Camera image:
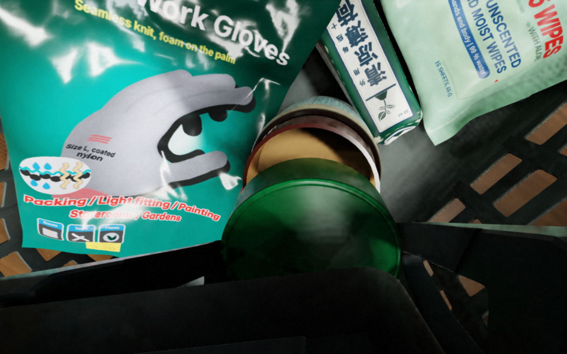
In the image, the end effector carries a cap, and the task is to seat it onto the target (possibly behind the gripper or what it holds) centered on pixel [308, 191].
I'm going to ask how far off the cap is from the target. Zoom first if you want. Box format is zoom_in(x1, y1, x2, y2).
zoom_in(90, 0, 410, 320)
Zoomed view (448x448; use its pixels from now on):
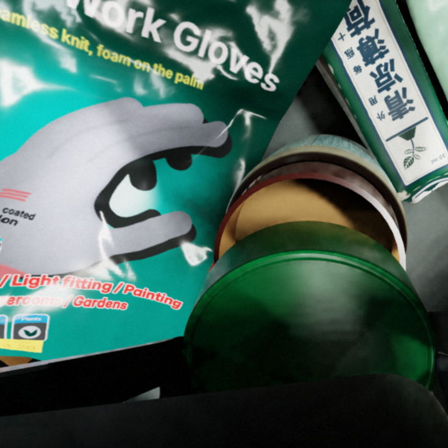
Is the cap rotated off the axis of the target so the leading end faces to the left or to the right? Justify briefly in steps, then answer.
Leading end at [305, 323]
20 mm back along its center line: [307, 366]
If it were straight, that would be at [298, 365]
The difference has a component of 9.0 px to the right
At about 3.87 px/mm, that's 9.0 / 3.87 = 2.3 mm
Its back end leans asin(2.3 / 20) = 7° that way, so its leading end points to the left
=> left
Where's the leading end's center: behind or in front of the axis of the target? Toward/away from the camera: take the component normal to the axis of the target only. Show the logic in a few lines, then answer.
Leading end at [305, 323], target at [305, 268]
Gap along the axis ≈ 6.0 mm
Pushed straight on, it lands at [307, 313]
Its miss has a component of 44.1 px away from the viewer
Scale that way ≈ 2.79 px/mm
Offset = 44.1 / 2.79 = 15.8 mm
=> behind
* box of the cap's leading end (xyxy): [198, 220, 416, 407]
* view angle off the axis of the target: 25°
